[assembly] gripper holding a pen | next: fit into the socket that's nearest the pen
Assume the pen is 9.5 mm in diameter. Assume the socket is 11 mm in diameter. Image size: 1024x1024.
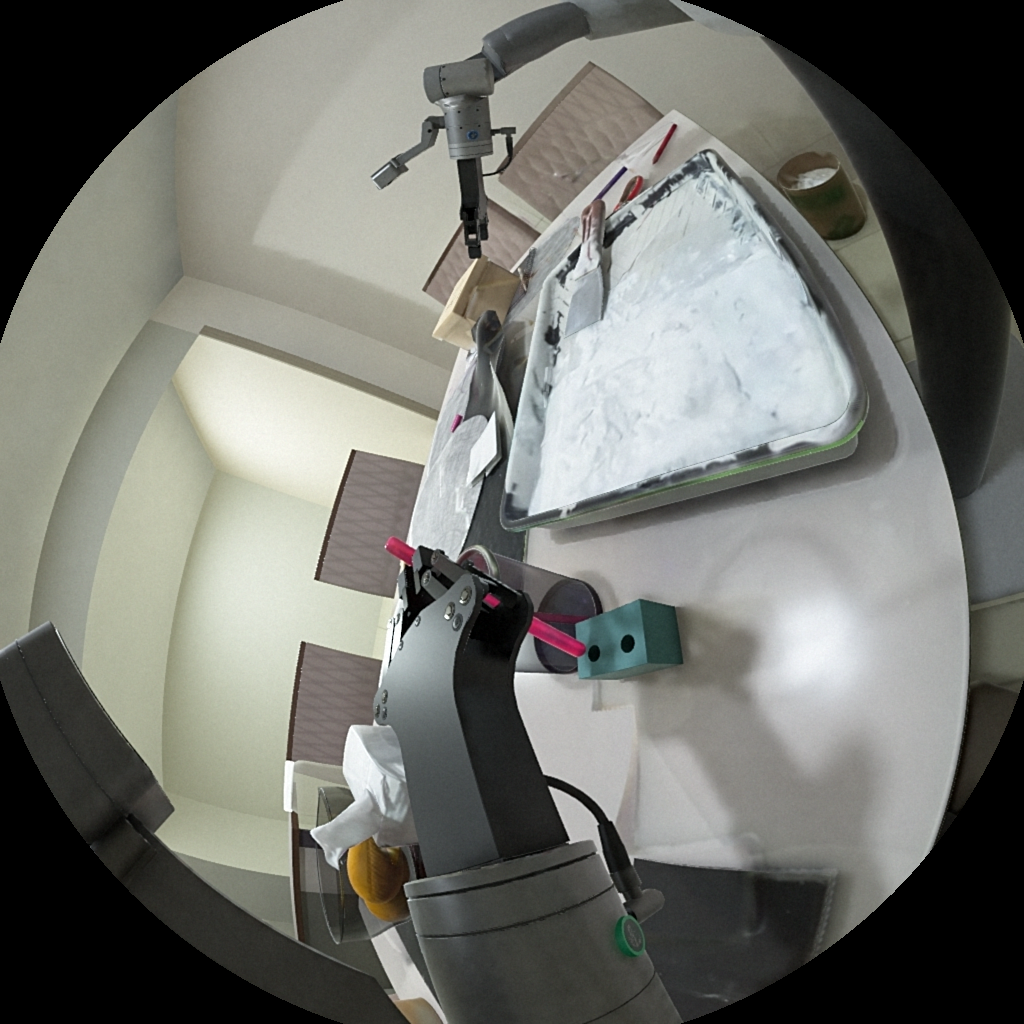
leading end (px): (582, 651)
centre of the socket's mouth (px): (593, 653)
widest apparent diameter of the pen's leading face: 14 px
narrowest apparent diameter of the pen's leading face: 8 px
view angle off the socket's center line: 45.4°
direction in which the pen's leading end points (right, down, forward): [0.82, 0.53, 0.23]
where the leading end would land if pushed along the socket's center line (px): (590, 652)
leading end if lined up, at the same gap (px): (585, 652)
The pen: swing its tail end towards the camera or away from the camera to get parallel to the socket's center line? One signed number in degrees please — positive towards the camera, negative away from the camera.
7.5
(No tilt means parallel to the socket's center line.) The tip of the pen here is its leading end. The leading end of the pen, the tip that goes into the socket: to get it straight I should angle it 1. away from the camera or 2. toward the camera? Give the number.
1
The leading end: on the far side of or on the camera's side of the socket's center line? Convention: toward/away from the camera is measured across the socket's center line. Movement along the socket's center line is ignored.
far side
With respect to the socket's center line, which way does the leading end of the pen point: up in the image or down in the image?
down
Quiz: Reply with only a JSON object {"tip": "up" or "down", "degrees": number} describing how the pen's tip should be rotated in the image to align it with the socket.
{"tip": "up", "degrees": 17.5}
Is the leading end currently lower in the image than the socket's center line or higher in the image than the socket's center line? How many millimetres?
higher, 0.7 mm
